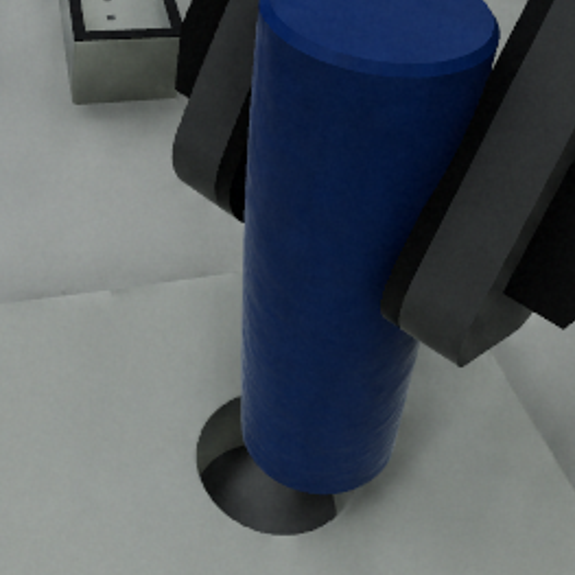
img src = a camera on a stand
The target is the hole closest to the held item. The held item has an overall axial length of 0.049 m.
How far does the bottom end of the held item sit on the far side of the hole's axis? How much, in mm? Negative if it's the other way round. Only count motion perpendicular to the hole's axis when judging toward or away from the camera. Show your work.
Bottom at (318, 430), hole at (277, 459)
Gap along the axis ≈ 3.8 mm
Pushed straight in, it lands at (313, 447)
Its miss has a component of 22.8 px away from the camera
Scale that way ≈ 8.11 px/mm
Offset = 22.8 / 8.11 = 2.8 mm
Answer: 2.8
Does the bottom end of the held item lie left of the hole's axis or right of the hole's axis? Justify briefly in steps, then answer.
Bottom at (318, 430), hole at (277, 459)
Gap along the axis ≈ 3.8 mm
Pushed straight in, it lands at (313, 447)
Its miss has a component of 30.3 px right
Scale that way ≈ 9.52 px/mm
Offset = 30.3 / 9.52 = 3.2 mm
Answer: Right
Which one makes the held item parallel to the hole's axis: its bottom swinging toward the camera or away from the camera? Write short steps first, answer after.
If it were straight, the held item would be seen about 31° from end-on
It's seen about 33° from end-on
Its rear end leans 33 - 31 = 2° away from the camera, so its bottom points toward the camera
Answer: Away
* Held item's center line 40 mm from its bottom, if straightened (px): (420, 141)
